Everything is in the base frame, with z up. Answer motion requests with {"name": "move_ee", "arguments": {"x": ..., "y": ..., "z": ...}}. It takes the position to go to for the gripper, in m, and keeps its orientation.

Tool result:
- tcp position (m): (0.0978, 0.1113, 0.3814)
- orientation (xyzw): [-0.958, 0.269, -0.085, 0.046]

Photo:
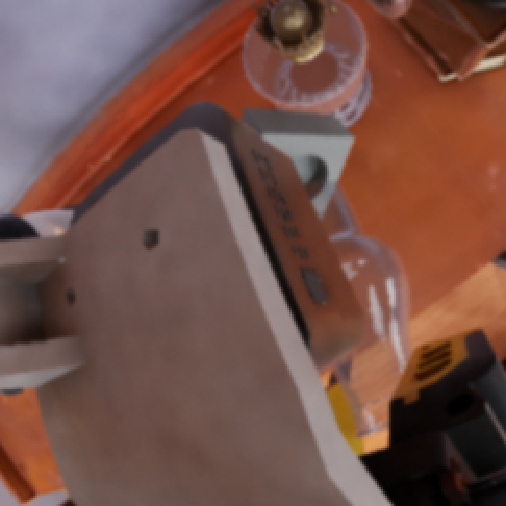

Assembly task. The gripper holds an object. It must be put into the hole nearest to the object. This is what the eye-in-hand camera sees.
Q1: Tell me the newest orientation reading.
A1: [-0.958, 0.269, -0.085, 0.046]
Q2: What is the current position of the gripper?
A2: (0.0978, 0.1113, 0.3814)
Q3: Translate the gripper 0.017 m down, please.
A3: {"name": "move_ee", "arguments": {"x": 0.0978, "y": 0.1113, "z": 0.3644}}
